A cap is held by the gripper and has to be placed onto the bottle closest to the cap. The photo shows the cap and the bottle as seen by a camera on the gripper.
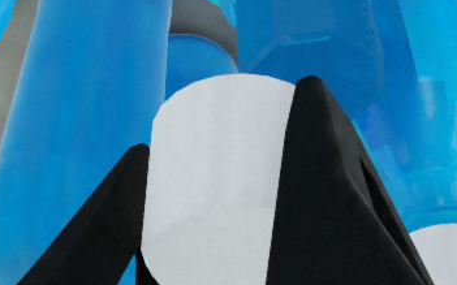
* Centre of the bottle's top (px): [312, 83]
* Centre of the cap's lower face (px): [240, 137]
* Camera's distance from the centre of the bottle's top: 12.1 cm
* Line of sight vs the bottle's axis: 47°
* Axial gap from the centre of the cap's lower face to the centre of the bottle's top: 0.0044 m
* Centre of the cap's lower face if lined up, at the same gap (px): [316, 102]
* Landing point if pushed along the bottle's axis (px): [239, 117]
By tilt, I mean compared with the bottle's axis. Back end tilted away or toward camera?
toward
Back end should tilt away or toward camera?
away
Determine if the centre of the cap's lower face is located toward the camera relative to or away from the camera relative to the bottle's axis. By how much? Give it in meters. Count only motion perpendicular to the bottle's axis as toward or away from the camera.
Away, 0.0073 m
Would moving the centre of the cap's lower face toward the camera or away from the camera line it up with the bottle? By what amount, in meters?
Toward, 0.0073 m
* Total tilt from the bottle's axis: 2°
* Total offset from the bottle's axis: 0.0151 m
